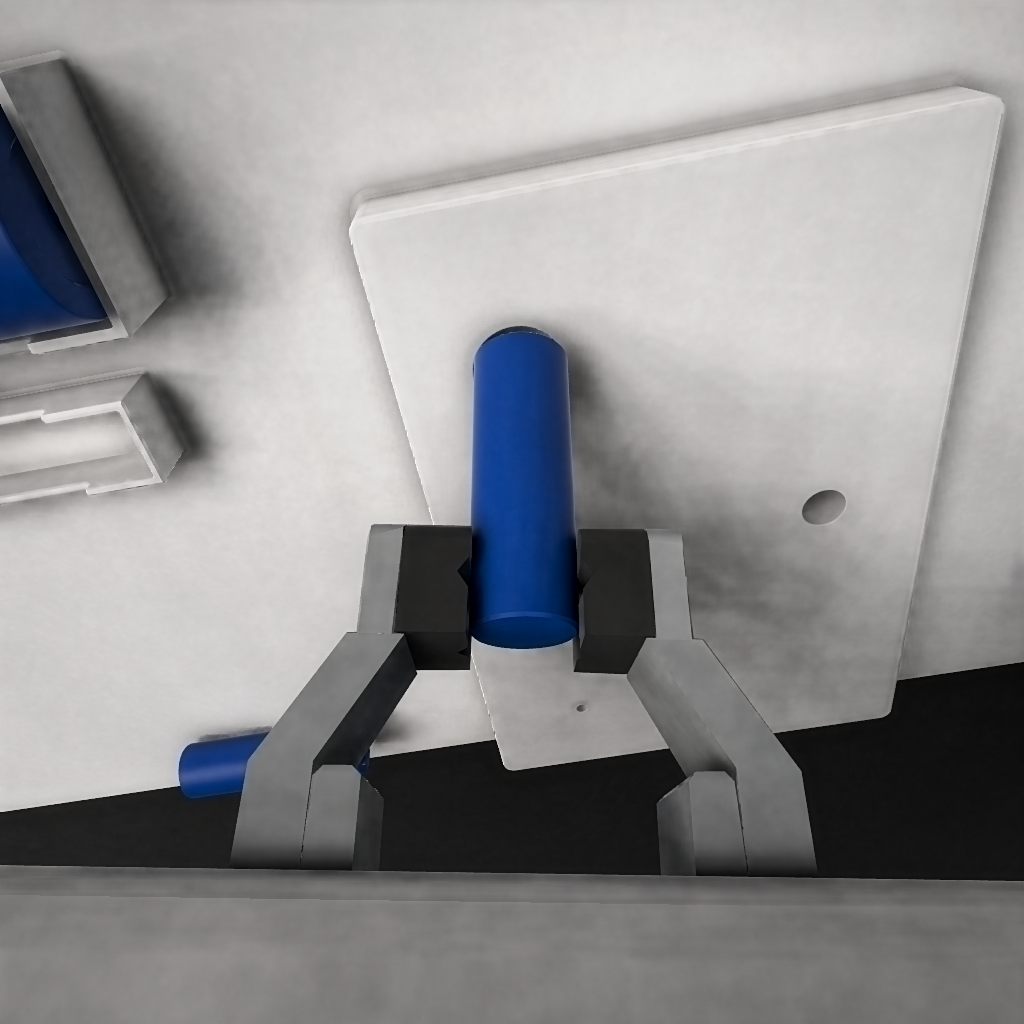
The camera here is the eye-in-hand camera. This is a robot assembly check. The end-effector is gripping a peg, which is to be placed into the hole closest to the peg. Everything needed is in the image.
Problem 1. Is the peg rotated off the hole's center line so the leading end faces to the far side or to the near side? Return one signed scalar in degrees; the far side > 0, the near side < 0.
-27

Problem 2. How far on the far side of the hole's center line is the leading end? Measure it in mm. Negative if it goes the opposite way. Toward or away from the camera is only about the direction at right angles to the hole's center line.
-4.8

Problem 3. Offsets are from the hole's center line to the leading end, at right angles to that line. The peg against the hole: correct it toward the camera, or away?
away

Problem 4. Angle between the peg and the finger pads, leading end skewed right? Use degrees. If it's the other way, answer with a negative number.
-1

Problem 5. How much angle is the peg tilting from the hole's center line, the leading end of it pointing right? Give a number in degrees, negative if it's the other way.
+5

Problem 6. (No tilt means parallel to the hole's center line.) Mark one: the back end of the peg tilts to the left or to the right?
left
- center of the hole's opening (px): (519, 370)
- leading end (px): (520, 360)
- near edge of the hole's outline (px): (514, 327)
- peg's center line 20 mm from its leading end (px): (522, 460)
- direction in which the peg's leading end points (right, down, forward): [-0.01, -0.89, 0.45]
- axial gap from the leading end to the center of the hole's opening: 6.3 mm
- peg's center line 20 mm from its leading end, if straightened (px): (527, 416)
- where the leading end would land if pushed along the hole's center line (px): (518, 346)
